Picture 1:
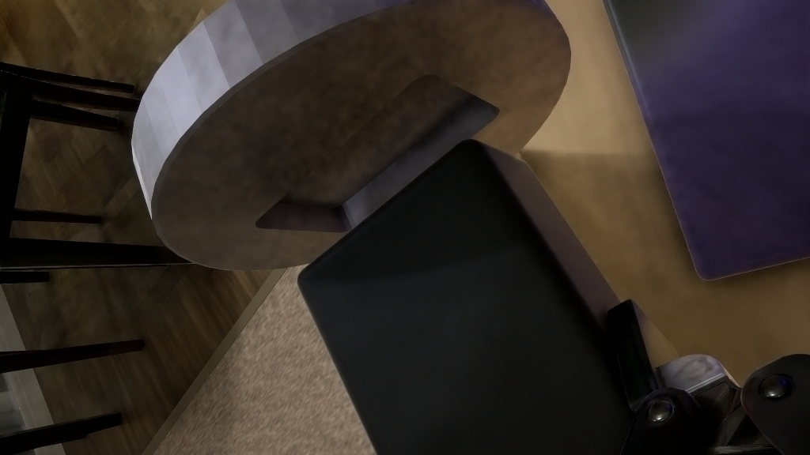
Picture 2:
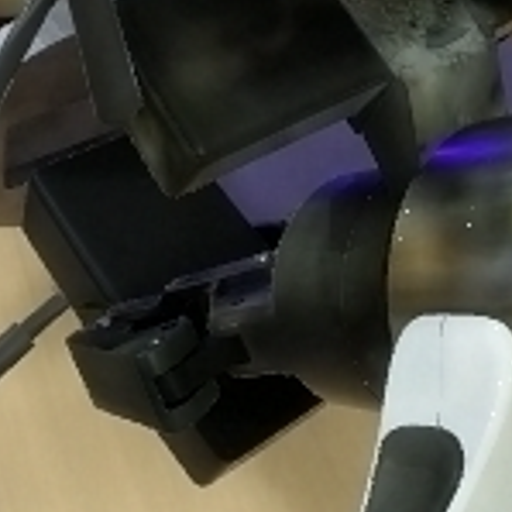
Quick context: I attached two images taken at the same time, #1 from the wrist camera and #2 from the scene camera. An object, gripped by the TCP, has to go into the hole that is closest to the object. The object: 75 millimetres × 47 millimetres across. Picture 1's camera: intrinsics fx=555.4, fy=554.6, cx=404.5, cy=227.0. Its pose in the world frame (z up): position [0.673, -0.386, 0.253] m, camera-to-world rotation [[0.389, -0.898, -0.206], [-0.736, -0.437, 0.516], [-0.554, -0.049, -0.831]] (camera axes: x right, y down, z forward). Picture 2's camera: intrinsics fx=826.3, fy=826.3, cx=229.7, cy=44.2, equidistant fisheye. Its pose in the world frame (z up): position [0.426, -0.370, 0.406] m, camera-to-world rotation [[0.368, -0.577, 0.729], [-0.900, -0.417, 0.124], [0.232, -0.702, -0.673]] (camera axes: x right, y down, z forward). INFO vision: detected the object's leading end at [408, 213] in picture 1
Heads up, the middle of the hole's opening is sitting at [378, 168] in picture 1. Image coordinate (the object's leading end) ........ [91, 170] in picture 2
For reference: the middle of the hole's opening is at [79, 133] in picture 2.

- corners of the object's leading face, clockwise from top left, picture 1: [291, 274], [464, 132], [520, 156], [369, 270]
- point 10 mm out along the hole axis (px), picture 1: [391, 194]
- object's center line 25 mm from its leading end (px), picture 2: [120, 211]
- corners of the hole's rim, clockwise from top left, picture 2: [5, 126], [158, 73], [142, 139], [3, 192]
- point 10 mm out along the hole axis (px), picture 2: [90, 149]
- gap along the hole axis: 15.7 mm
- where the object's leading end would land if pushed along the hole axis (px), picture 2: [75, 145]
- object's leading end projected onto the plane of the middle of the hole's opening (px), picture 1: [389, 174]
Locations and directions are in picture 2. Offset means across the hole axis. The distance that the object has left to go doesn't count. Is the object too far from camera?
Yes
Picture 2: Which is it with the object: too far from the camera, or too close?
Too far from the camera, 6.5 mm.
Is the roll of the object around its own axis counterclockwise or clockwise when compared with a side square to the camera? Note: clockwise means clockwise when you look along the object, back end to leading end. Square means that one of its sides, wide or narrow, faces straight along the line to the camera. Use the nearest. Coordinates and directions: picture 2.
clockwise
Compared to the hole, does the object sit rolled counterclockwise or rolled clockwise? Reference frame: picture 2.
clockwise
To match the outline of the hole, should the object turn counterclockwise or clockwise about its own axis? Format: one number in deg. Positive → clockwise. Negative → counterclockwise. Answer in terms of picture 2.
-2.6
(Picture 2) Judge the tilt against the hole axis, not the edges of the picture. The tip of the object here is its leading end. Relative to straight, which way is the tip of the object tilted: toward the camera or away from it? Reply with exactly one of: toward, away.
toward
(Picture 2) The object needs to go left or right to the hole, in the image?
Right
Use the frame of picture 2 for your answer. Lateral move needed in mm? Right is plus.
4.7 mm
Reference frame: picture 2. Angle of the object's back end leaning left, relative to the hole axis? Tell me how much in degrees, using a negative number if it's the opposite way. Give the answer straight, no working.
-1.2
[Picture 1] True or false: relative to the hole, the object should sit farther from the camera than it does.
False
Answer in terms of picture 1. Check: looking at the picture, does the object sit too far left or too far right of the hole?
Too far right
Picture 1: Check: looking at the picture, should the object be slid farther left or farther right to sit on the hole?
Farther left
